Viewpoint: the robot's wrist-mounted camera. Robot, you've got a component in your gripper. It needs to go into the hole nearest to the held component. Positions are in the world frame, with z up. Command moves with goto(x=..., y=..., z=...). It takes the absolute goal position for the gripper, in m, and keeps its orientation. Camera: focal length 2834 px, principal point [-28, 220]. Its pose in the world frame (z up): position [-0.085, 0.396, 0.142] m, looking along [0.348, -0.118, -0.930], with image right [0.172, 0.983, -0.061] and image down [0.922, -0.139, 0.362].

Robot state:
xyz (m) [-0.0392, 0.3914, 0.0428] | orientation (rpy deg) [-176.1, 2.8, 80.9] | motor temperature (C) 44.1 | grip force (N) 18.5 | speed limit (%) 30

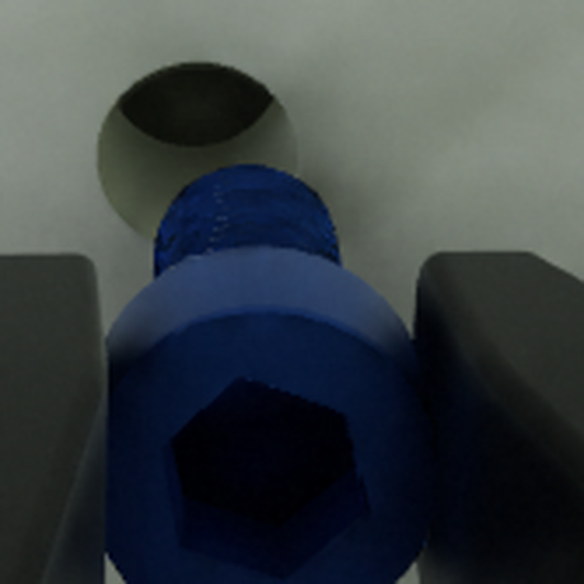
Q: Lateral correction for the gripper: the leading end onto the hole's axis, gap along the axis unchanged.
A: goto(x=-0.0428, y=0.3897, z=0.0428)
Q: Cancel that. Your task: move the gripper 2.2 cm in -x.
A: goto(x=-0.0612, y=0.3914, z=0.0428)
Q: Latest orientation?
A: [-176.1, 2.8, 80.9]
